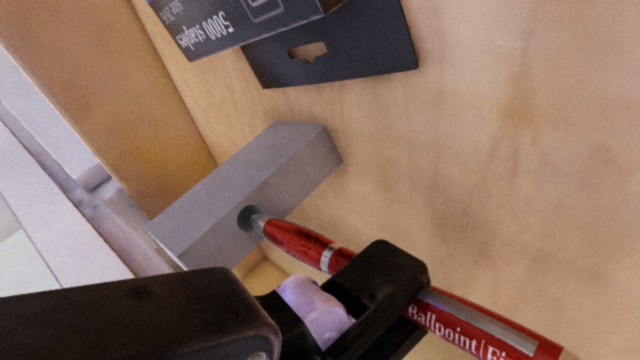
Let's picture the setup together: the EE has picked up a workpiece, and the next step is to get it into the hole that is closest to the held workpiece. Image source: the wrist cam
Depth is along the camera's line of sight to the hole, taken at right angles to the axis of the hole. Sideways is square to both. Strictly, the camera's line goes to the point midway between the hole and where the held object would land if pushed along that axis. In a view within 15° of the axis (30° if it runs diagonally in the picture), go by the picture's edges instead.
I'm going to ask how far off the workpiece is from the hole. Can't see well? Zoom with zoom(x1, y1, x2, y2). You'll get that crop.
zoom(210, 150, 320, 260)
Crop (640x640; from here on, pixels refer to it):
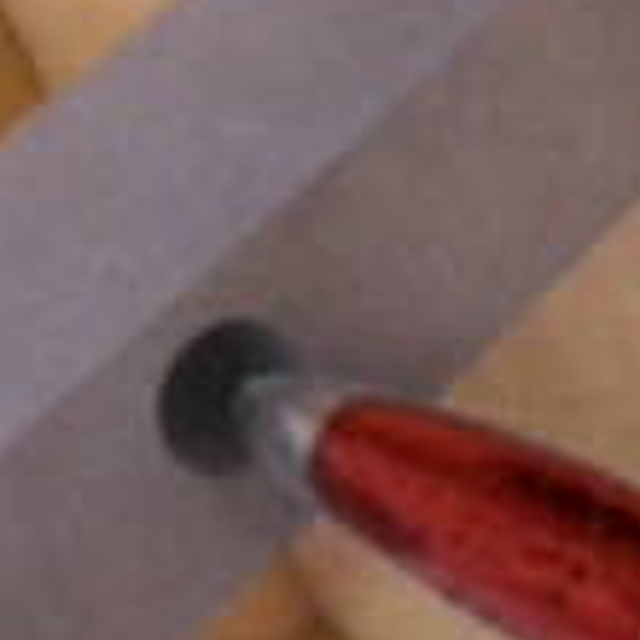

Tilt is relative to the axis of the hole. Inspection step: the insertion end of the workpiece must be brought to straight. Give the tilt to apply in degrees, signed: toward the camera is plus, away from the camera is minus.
-4°

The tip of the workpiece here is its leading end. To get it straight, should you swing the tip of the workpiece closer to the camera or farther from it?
farther

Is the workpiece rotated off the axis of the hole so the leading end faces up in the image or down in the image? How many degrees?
0°

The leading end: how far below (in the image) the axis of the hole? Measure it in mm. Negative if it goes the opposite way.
0

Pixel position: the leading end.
(250, 400)

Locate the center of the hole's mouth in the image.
(232, 398)

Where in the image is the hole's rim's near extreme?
(168, 367)

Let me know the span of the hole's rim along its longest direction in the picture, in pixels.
167

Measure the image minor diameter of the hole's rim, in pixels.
136

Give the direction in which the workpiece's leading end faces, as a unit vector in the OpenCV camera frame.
[-0.67, -0.20, 0.71]

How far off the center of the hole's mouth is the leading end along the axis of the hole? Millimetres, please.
3 mm

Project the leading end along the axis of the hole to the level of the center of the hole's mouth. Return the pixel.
(233, 392)

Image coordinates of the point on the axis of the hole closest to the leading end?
(249, 407)

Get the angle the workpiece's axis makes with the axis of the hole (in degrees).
4
